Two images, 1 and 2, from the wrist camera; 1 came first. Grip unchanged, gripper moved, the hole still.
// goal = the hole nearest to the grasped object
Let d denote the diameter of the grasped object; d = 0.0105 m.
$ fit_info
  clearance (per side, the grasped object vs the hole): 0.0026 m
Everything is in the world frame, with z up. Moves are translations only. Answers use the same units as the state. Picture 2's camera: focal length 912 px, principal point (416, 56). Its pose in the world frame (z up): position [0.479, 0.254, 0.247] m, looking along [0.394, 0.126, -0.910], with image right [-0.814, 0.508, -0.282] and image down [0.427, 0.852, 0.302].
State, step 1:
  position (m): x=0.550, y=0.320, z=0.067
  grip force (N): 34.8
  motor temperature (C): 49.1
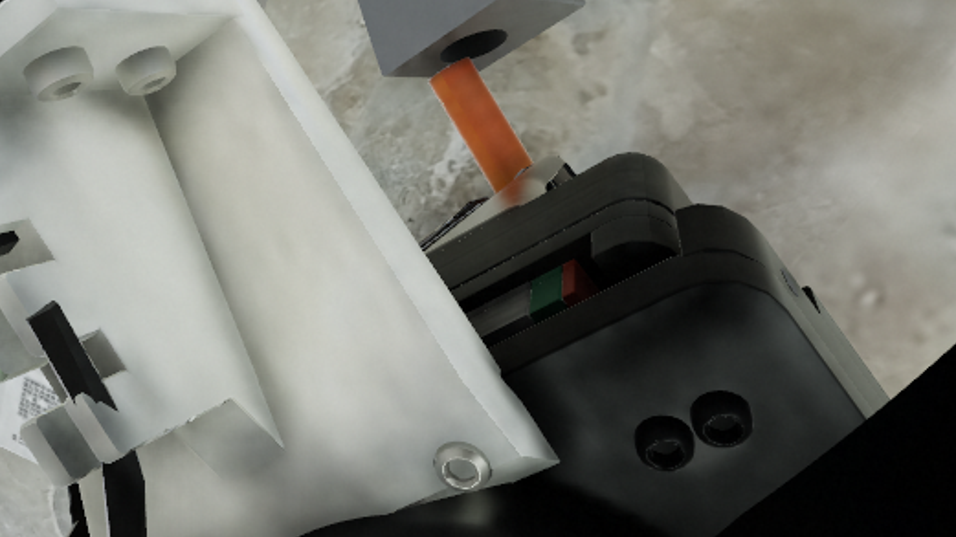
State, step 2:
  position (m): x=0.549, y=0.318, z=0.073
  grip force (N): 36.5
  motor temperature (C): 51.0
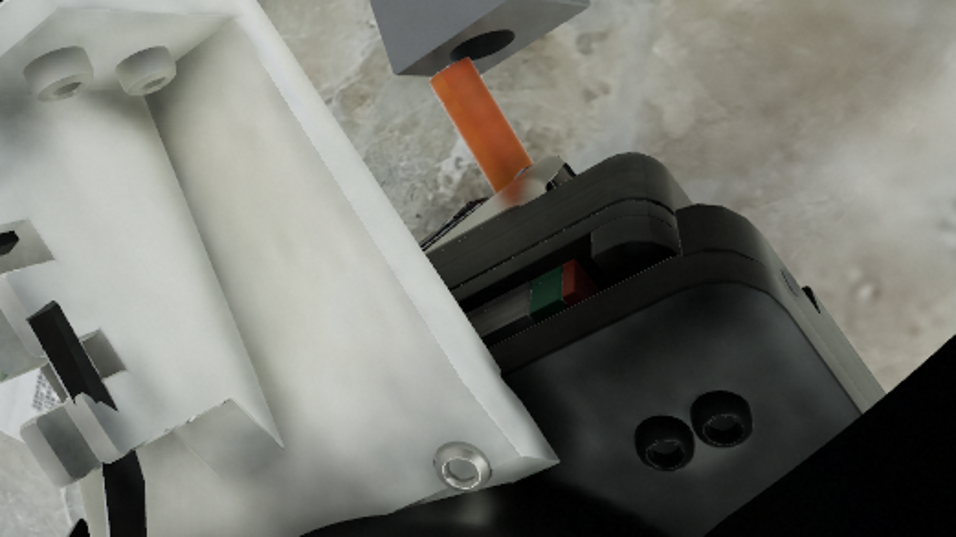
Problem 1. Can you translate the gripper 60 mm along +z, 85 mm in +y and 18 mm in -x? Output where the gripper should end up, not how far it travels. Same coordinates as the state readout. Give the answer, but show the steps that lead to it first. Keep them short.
Now at x=0.549, y=0.318, z=0.073
Move by x=-0.018, y=0.085, z=0.060
x: 0.549 - 0.018 = 0.531
y: 0.318 + 0.085 = 0.403
z: 0.073 + 0.060 = 0.133
=> x=0.531, y=0.403, z=0.133
